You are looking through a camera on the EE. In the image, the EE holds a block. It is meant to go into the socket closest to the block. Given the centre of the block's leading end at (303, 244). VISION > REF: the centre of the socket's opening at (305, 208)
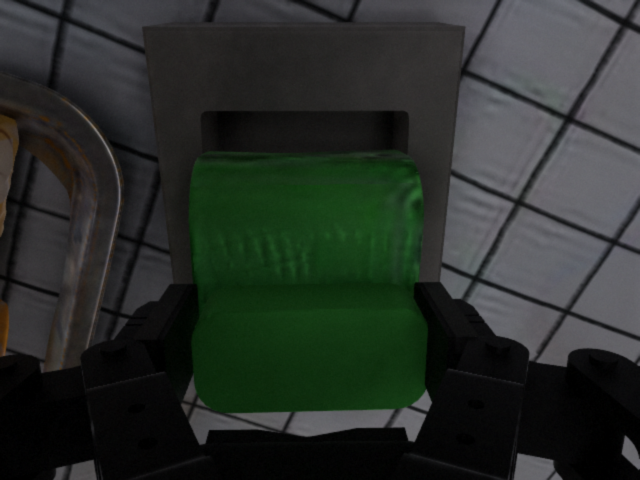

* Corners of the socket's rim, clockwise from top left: (198, 111), (410, 110), (398, 292), (214, 294)
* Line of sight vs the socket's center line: 20°
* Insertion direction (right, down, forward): [-0.02, -0.40, 0.92]
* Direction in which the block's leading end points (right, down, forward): [-0.03, -0.27, 0.96]
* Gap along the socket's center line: 6.5 mm
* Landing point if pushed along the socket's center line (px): (303, 236)

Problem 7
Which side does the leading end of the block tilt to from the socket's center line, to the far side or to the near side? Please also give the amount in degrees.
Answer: 8° to the far side

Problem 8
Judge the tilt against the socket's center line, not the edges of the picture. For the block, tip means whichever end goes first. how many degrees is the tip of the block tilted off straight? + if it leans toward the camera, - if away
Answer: -8°

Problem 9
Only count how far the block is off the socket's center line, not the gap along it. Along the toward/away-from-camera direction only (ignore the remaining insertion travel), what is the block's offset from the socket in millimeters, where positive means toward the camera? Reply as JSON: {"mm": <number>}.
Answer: {"mm": -10.4}

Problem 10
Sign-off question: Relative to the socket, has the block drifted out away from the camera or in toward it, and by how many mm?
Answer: Out away from the camera, 10.4 mm

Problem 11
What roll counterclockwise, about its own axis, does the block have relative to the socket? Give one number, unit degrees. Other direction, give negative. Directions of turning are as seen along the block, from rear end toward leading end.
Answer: 0

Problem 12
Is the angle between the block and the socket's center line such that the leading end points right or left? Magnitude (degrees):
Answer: 1° left

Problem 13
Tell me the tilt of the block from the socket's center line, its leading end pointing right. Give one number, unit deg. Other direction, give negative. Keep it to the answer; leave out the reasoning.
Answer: -1
